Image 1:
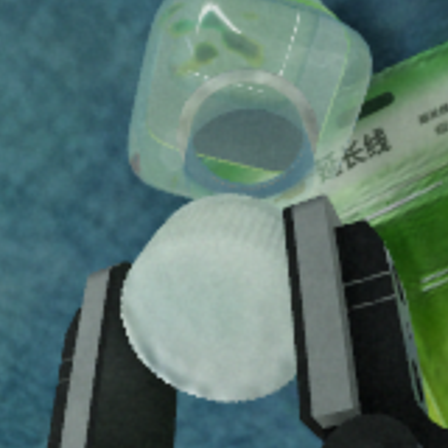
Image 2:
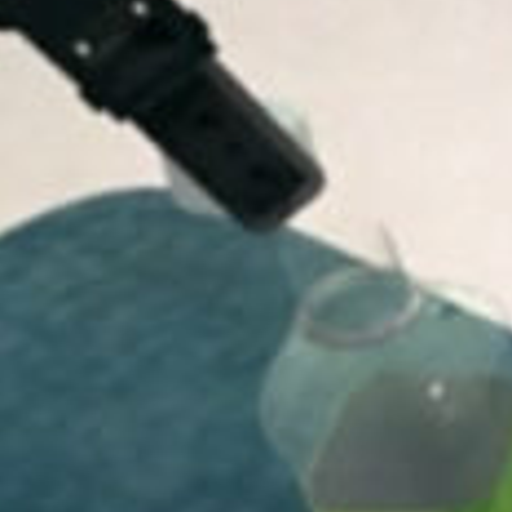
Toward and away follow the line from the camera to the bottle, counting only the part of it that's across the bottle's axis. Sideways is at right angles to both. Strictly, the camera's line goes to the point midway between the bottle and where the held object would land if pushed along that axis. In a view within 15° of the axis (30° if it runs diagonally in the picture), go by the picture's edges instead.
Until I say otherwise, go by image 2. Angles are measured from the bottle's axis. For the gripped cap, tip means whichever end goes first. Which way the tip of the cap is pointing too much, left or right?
It points too much to the left.
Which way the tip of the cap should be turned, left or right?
It should be turned to the right.
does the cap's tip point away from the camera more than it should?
no
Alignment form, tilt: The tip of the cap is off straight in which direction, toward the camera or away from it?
The tip is off straight by 9° toward the camera.
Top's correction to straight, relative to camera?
9° toward the camera.
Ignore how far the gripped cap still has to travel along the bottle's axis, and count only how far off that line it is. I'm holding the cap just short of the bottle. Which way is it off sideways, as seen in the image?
Left.
